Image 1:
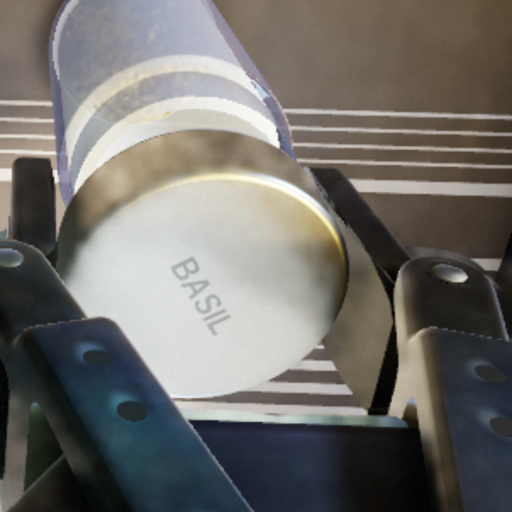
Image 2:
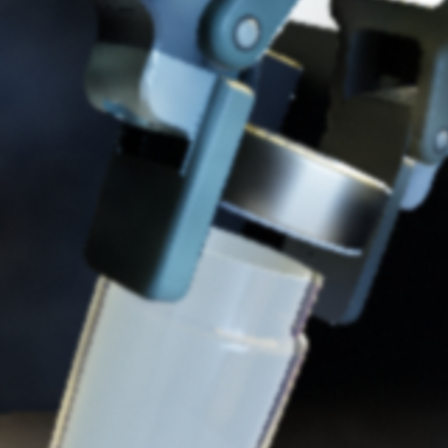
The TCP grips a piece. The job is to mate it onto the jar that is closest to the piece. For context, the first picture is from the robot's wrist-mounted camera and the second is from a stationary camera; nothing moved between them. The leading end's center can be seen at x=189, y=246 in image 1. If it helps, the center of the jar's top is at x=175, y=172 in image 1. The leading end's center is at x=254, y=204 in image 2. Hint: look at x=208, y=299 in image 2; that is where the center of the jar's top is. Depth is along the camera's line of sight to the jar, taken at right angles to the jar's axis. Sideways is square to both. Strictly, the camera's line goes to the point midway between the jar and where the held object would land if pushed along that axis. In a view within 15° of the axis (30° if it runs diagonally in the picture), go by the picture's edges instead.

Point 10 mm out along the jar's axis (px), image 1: x=184, y=197
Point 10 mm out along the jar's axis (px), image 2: x=224, y=253
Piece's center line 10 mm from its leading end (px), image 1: x=199, y=282
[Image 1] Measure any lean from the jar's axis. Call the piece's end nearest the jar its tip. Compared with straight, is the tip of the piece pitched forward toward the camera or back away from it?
The tip is pitched forward toward the camera.
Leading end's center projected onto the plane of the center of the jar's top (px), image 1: x=171, y=188
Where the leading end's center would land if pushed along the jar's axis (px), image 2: x=217, y=306
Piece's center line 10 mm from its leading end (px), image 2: x=275, y=157
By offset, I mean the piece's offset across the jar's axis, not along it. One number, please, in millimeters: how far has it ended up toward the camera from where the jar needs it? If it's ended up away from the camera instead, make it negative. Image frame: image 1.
-3.0 mm
